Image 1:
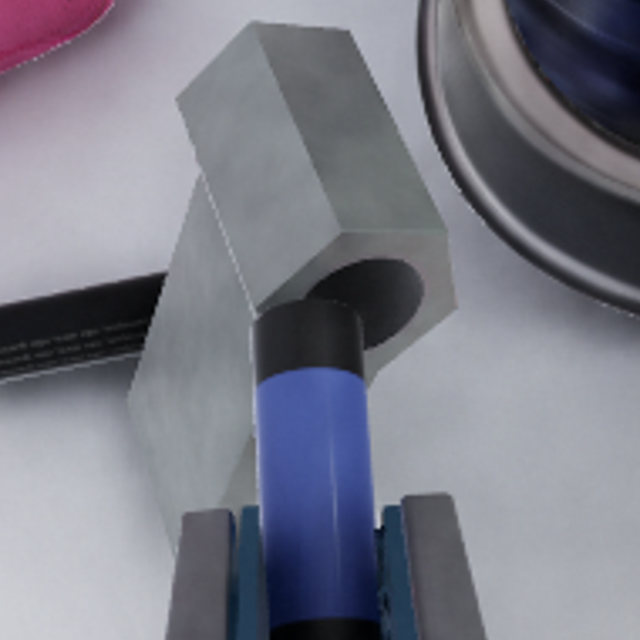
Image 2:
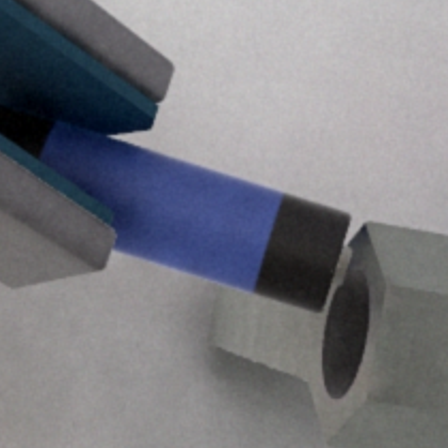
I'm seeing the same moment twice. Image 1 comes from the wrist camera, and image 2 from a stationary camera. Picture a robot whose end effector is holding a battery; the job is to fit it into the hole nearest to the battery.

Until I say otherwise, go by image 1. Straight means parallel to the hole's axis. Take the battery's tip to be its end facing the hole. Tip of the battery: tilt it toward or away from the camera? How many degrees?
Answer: Away, 11°

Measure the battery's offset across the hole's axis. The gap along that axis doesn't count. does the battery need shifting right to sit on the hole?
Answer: yes

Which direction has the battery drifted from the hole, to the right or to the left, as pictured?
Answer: It has drifted to the left.

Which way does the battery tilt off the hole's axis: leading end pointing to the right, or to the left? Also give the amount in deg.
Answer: right, 17°

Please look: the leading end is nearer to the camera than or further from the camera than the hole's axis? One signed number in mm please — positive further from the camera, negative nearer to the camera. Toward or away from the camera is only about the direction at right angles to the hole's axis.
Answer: -5

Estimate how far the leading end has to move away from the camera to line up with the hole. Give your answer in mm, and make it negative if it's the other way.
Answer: 5

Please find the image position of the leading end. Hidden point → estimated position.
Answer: (304, 313)

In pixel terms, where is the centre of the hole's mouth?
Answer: (359, 308)

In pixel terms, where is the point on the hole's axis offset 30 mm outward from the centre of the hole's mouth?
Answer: (436, 489)

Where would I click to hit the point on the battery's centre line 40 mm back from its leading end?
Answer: (323, 616)

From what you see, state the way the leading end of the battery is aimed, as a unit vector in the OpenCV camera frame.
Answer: [-0.04, -0.96, 0.26]

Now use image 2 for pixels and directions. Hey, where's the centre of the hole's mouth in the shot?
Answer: (345, 333)

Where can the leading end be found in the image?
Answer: (347, 267)

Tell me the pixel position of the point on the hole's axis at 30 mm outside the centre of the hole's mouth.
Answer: (127, 296)

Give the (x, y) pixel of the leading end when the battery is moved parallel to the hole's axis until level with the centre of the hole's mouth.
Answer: (357, 269)

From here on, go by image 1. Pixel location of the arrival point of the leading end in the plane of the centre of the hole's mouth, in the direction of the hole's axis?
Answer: (301, 305)

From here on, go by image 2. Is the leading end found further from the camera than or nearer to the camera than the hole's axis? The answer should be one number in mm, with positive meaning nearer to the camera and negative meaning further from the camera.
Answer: 1
